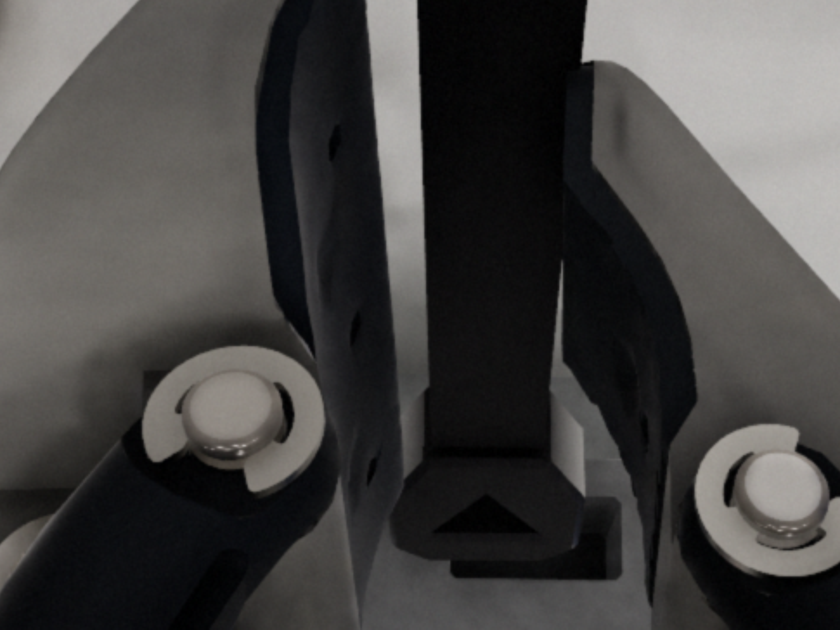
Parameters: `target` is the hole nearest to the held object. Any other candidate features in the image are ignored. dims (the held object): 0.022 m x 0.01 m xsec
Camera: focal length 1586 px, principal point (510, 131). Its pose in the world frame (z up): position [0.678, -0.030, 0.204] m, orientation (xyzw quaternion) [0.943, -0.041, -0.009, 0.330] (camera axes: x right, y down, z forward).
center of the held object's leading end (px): (484, 523)
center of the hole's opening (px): (535, 536)
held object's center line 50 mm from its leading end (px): (491, 312)
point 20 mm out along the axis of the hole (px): (543, 503)
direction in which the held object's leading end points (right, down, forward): [-0.03, 0.60, 0.80]

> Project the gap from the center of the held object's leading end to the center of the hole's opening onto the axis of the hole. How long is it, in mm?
Unclear from nearly end-on: probably 11 to 34 mm. A look from the side would help.
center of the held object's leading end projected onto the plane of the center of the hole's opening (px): (481, 558)
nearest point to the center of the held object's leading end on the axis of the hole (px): (544, 499)
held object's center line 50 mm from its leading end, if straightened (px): (494, 409)

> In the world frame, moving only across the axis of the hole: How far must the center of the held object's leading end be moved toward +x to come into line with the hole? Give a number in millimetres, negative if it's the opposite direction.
+7

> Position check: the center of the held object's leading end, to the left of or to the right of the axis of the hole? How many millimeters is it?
left, 7 mm

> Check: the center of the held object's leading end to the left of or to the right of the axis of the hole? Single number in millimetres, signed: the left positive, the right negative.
+7

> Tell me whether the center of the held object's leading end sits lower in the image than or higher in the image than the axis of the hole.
lower

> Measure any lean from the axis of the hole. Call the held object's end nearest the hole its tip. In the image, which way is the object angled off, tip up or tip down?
Tip down

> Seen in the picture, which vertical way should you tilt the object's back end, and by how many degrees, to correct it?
Down, 11°

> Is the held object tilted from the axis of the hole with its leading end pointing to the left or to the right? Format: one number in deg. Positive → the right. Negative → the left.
0

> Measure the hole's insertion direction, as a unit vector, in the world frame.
[-0.10, -0.89, -0.43]

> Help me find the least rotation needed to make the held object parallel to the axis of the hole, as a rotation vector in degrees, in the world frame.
[11, -1, 0]

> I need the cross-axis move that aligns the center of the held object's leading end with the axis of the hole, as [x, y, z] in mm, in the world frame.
[7.4, 0.4, -2.7]
